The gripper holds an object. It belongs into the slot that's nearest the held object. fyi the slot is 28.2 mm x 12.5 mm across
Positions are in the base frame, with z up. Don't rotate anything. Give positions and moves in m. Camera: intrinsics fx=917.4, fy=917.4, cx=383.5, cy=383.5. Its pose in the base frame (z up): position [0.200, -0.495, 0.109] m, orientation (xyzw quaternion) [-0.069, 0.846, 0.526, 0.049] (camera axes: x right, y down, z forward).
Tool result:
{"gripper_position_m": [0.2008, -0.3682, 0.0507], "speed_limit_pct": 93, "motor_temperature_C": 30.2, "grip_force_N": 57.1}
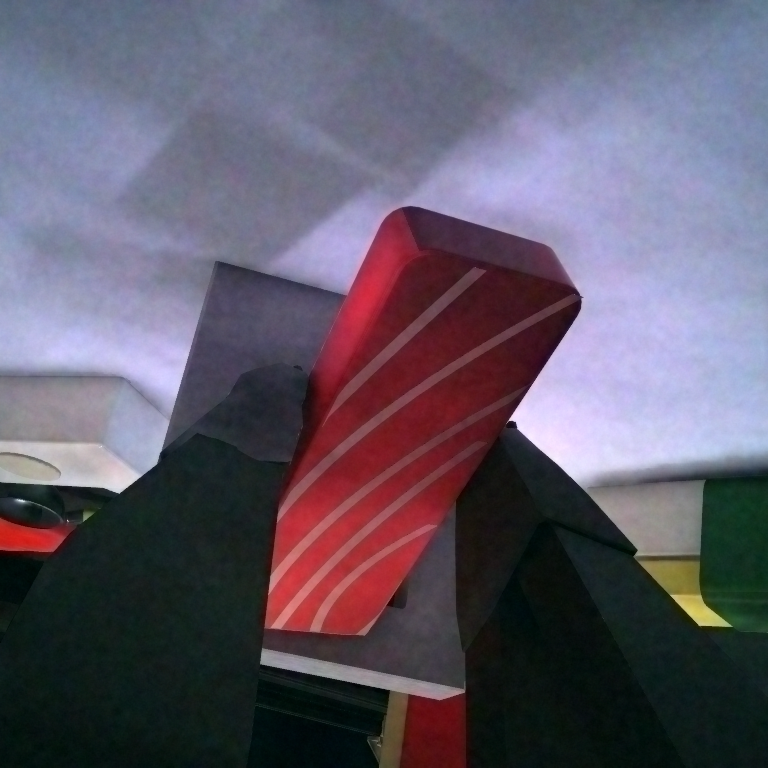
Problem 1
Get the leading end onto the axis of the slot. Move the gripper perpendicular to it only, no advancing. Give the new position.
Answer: [0.1930, -0.3667, 0.0388]
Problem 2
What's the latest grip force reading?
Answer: 57.1 N
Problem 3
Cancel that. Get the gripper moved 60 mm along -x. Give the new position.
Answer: [0.1408, -0.3682, 0.0507]
